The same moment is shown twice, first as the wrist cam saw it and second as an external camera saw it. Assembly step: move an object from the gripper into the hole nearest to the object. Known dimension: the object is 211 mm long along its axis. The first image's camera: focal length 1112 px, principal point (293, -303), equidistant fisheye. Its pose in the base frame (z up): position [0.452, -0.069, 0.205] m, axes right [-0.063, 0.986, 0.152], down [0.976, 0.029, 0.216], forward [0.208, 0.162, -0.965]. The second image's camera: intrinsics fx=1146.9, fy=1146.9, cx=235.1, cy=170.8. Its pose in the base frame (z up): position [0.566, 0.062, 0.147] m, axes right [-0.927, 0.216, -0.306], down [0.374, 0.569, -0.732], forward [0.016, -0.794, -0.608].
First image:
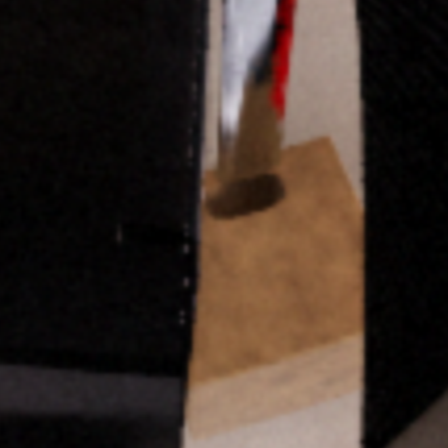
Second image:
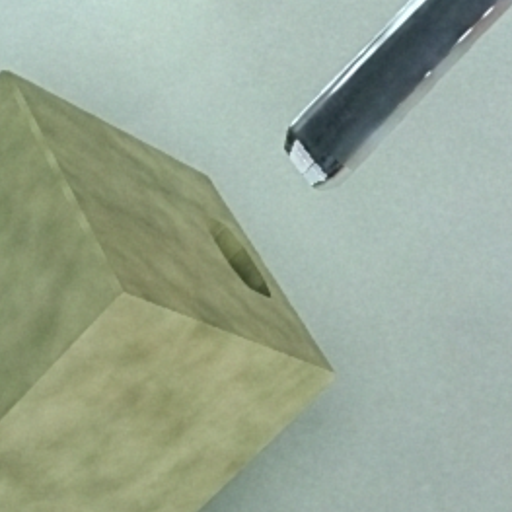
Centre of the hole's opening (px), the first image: (244, 195)
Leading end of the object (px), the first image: (245, 171)
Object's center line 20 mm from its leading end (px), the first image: (250, 114)
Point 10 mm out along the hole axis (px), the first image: (246, 171)
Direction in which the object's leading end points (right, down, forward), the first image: [-0.07, 0.76, 0.64]
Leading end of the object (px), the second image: (301, 168)
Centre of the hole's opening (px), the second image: (236, 255)
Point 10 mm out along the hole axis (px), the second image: (291, 198)
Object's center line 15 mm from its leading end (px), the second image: (388, 78)
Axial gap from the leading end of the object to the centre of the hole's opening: 13.8 mm
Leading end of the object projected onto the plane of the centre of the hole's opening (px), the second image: (225, 247)
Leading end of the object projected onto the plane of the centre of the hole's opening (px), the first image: (243, 205)

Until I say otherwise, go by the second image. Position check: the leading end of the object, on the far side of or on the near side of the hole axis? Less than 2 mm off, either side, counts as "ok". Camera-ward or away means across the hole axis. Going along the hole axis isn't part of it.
ok

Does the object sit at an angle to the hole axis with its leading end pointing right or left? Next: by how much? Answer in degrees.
0 deg

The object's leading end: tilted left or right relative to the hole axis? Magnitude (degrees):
0 deg
